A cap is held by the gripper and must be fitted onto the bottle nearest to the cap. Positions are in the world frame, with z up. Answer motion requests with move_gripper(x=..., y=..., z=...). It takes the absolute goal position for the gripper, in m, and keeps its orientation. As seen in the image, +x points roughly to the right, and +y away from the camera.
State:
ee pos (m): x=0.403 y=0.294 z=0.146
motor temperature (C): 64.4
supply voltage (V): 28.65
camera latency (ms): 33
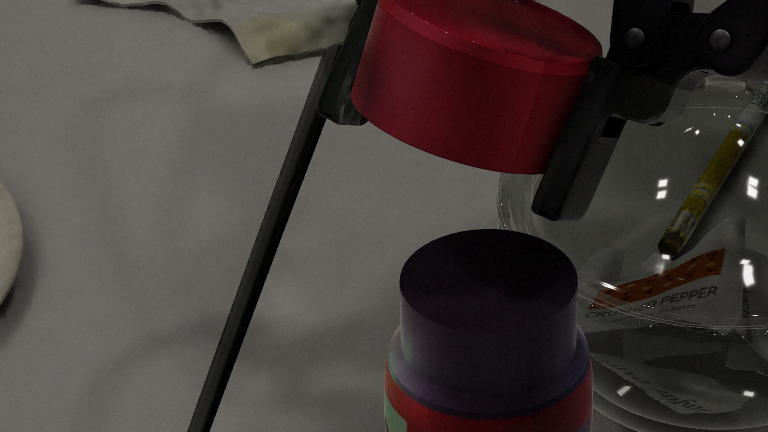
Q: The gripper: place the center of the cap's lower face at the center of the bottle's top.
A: move_gripper(x=0.409, y=0.292, z=0.105)
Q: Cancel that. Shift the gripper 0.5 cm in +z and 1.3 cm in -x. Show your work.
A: Now at x=0.403 y=0.294 z=0.146
Move by x=-0.013 y=0.000 z=0.005
x: 0.403 - 0.013 = 0.390
y: 0.294 + 0.000 = 0.294
z: 0.146 + 0.005 = 0.151
So: move_gripper(x=0.390, y=0.294, z=0.151)
